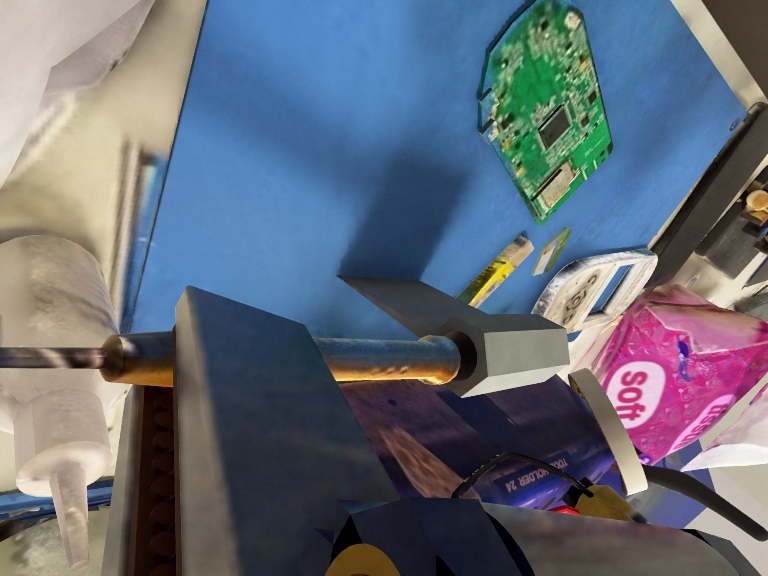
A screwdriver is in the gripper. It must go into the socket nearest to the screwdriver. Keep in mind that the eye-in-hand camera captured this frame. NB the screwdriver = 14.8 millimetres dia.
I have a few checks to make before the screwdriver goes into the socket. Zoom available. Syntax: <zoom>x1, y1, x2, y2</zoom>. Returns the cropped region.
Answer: <zoom>290, 290, 520, 520</zoom>
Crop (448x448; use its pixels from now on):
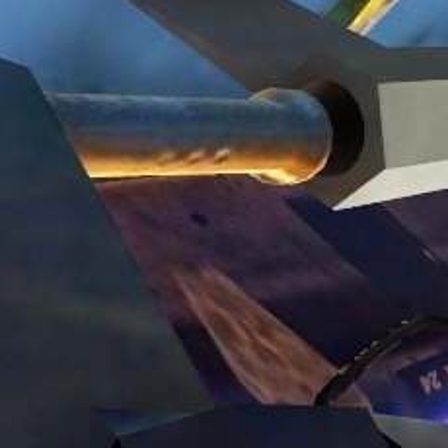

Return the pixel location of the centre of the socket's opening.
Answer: [325, 128]

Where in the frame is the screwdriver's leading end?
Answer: [293, 136]

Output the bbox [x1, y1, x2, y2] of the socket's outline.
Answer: [288, 79, 364, 178]

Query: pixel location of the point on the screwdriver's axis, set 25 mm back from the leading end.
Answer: [210, 135]

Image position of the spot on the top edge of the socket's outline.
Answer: [318, 79]

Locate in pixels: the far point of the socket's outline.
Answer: [288, 132]

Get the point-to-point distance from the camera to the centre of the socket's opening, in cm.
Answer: 15.1 cm

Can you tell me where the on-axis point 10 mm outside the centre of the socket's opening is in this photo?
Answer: [283, 132]

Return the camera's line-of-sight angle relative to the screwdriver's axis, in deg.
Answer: 28

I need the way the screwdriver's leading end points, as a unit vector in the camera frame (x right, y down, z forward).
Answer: [0.57, 0.13, 0.81]

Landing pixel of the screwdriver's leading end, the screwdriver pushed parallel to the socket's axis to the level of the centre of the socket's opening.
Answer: [303, 135]

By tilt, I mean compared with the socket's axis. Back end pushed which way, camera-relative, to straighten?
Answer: Away from the camera.

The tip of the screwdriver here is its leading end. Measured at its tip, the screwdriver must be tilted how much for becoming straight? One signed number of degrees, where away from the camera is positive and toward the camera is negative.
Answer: -14°

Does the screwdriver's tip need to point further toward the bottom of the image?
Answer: No

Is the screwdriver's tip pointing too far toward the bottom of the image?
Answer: Yes

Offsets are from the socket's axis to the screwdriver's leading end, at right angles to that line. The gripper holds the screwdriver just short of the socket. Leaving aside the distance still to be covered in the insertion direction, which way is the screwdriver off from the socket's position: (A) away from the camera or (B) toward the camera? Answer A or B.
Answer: A
